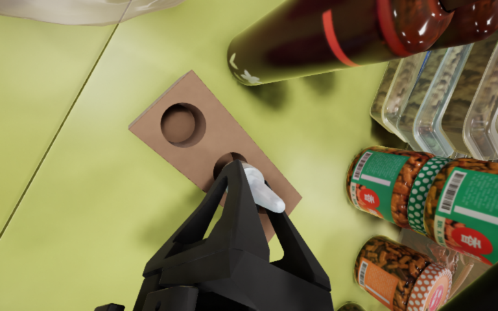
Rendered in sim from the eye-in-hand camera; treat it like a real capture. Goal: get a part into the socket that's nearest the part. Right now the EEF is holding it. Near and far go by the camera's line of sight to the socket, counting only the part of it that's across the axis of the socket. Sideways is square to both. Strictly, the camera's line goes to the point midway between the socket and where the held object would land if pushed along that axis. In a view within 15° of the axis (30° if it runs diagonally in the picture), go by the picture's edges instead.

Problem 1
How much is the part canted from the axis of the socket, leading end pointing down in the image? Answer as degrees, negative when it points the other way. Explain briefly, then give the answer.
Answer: Leading end at x=235, y=177
50 mm back along its center line: x=272, y=202
If it were straight, that would be at x=272, y=200
The difference has a component of 2.1 px down in the image
At about 1.74 px/mm, that's 2.1 / 1.74 = 1.2 mm
Its rear end leans asin(1.2 / 50) = 1° that way, so its leading end points up in the image
Answer: -1
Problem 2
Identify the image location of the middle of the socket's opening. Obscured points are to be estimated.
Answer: x=231, y=171
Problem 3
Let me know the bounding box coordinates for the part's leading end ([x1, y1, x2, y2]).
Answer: [218, 160, 251, 194]
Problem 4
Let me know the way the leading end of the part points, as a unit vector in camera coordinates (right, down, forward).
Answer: [-0.47, -0.20, 0.86]
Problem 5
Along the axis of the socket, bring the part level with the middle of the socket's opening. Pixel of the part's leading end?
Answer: x=229, y=173
